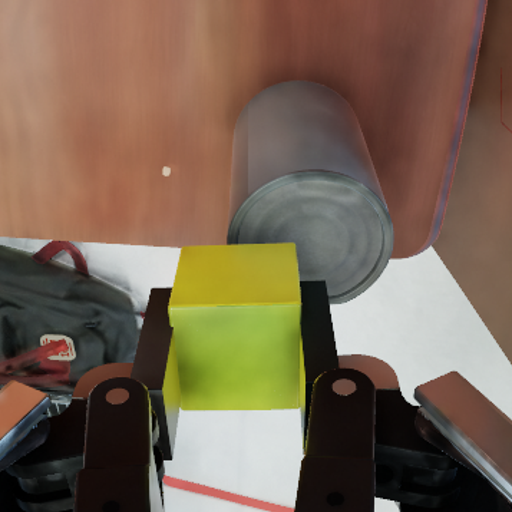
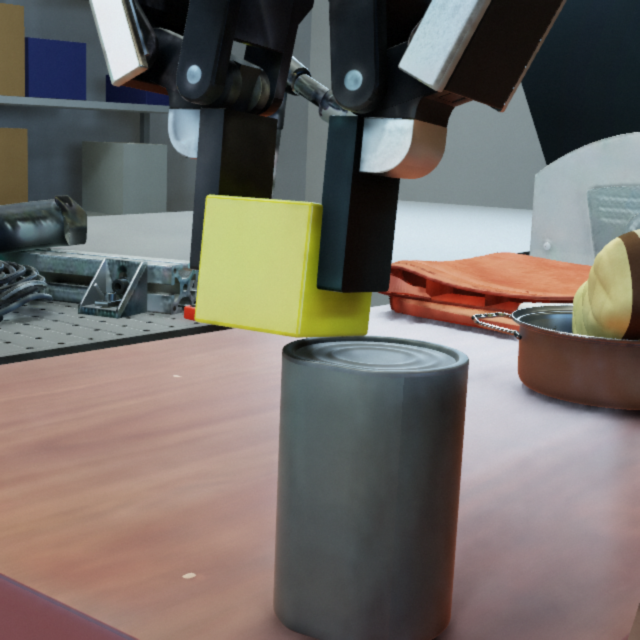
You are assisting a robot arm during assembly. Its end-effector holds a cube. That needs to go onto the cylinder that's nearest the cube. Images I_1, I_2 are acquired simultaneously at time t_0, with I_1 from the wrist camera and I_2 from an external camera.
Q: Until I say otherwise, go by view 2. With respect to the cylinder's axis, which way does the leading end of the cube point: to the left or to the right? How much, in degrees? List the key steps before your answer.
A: Leading end at (282, 329)
20 mm back along its center line: (291, 242)
If it were straight, that would be at (285, 242)
The difference has a component of 4.9 px to the right
At about 4.38 px/mm, that's 4.9 / 4.38 = 1.1 mm
Its tail end leans asin(1.1 / 20) = 3° that way, so its leading end points to the left
=> left, 3 degrees
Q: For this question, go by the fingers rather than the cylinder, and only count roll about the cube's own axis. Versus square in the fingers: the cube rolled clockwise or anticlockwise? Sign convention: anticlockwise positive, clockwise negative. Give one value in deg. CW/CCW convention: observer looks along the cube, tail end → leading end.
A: 0
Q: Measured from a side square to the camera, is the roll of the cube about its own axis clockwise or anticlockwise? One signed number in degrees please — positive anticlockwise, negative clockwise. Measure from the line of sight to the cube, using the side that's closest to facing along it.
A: -34
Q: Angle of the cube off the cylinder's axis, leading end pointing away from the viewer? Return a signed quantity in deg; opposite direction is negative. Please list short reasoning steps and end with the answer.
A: If it were straight, the cube would be seen about 80° from end-on
It's seen about 85° from end-on
Its tail end leans 85 - 80 = 5° away from the viewer, so its leading end points toward the viewer
=> -5
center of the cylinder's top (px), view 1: (310, 244)
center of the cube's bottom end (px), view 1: (241, 294)
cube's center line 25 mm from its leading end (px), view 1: (237, 351)
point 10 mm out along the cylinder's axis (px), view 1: (313, 267)
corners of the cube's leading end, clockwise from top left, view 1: (181, 244), (295, 241), (296, 340), (190, 342)
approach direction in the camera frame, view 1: [0.07, -0.53, 0.85]
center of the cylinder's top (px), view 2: (375, 355)
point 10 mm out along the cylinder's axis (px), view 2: (377, 312)
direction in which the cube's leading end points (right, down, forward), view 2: [-0.10, 0.99, 0.07]
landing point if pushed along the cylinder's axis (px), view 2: (281, 351)
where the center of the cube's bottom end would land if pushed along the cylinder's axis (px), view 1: (241, 282)
